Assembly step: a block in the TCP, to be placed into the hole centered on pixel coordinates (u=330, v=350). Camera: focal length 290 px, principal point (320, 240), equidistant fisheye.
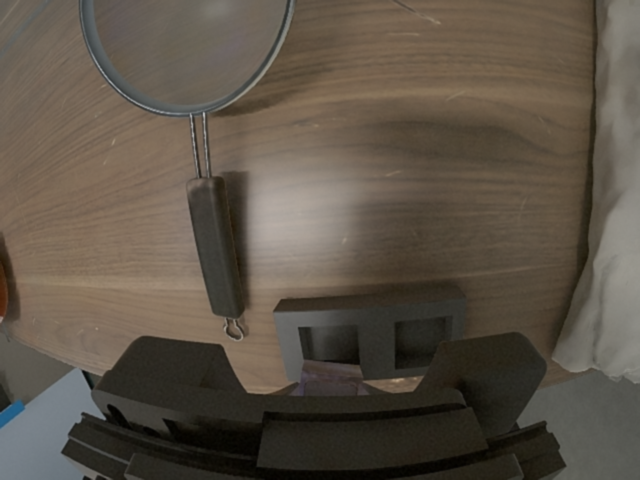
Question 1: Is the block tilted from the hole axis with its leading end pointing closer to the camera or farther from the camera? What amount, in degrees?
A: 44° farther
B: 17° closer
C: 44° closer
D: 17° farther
D
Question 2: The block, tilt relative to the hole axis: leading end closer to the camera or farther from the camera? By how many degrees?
farther, 17°
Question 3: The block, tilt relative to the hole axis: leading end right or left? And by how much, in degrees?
left, 4°
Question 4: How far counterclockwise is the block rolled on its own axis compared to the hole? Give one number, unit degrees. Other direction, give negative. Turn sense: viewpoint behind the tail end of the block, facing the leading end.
-13
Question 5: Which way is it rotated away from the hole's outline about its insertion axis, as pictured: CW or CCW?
CW
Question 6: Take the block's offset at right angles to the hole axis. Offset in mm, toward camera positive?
-19 mm
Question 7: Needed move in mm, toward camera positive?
19 mm
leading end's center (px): (328, 387)
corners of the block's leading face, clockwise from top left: (304, 359), (359, 365), (351, 412), (298, 406)
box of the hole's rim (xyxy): [297, 324, 360, 373]
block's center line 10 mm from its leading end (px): (328, 394)
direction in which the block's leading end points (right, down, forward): [0.02, 0.08, 1.00]
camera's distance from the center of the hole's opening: 17.2 cm
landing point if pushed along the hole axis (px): (330, 376)
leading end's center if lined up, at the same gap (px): (328, 361)
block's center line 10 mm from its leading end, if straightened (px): (326, 398)
